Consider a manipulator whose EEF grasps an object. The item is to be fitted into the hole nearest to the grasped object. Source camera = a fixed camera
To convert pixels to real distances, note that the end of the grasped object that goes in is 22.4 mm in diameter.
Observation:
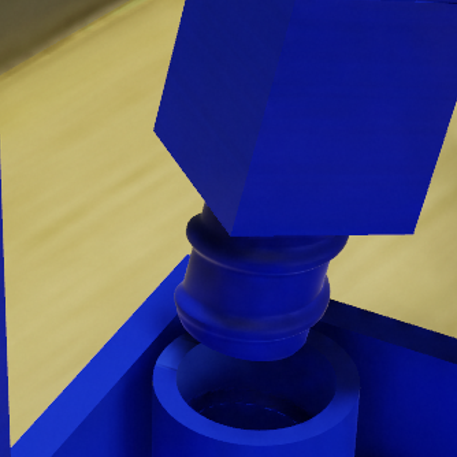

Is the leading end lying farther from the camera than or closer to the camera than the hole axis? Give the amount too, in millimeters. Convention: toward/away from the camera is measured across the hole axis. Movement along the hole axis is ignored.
Farther, 3 mm

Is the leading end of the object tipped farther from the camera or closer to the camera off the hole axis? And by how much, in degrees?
Closer, 5.8 deg

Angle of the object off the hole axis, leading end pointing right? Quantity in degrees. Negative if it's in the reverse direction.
-11.7

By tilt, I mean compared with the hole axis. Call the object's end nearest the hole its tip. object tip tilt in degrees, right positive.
-11.7
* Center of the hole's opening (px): (256, 379)
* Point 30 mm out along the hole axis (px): (264, 215)
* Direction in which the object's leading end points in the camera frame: [-0.22, 0.82, 0.53]
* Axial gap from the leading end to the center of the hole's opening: 8 mm
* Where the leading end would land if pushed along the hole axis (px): (237, 367)
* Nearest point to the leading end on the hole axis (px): (258, 335)
